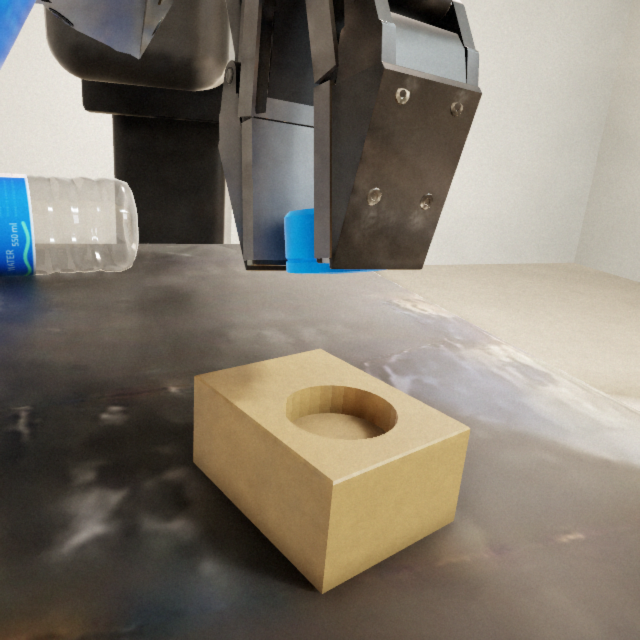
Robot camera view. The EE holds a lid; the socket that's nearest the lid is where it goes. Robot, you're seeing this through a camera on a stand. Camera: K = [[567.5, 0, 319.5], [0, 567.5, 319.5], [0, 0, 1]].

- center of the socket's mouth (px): (340, 409)
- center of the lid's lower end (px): (344, 270)
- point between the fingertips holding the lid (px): (327, 259)
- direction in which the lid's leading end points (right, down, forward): [0.06, 0.99, 0.14]
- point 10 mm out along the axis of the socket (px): (343, 376)
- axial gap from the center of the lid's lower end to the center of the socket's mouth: 38 mm
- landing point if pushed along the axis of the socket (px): (332, 404)
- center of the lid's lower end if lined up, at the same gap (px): (353, 273)
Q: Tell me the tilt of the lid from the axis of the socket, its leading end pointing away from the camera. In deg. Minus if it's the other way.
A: -9.7
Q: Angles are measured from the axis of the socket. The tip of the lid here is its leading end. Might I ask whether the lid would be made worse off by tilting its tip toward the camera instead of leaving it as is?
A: Yes
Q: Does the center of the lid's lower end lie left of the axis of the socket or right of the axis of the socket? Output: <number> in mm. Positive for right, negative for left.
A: -2
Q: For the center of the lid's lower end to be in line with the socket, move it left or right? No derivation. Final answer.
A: right
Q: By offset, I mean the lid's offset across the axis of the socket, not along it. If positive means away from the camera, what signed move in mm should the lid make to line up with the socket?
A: -3 mm
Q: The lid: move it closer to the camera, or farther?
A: Closer
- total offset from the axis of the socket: 4 mm
